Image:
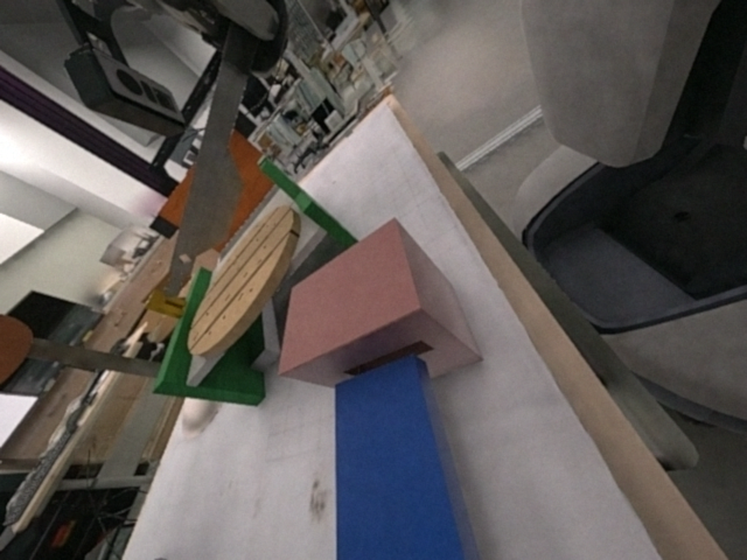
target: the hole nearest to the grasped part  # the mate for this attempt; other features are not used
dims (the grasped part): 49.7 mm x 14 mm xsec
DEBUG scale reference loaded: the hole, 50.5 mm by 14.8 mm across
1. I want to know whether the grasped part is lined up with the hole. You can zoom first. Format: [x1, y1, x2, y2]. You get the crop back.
[210, 240, 530, 560]
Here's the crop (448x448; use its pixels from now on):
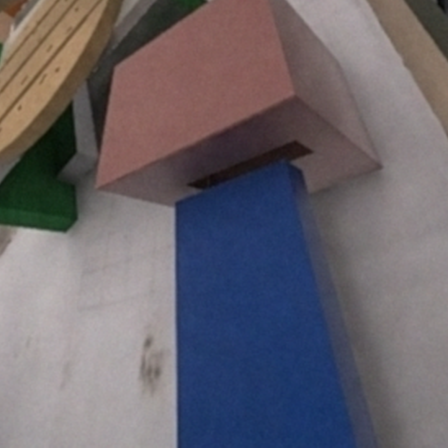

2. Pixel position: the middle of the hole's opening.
(246, 169)

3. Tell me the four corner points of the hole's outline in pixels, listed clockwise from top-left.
(184, 185), (295, 139), (315, 152), (208, 192)

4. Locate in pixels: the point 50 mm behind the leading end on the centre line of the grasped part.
(260, 368)

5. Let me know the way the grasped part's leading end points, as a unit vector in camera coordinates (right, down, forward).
[-0.12, -0.74, 0.66]

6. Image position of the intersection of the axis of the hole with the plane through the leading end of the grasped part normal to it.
(248, 180)

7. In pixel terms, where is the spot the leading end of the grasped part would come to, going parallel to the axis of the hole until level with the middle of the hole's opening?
(234, 174)

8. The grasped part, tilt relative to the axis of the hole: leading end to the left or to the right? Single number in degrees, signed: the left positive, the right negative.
+1.1

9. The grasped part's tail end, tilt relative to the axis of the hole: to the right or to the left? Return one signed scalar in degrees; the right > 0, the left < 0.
+1.1

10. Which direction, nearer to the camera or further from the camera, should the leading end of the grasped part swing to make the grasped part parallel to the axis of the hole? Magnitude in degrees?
nearer, 0.5°

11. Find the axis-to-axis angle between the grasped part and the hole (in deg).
1.2°
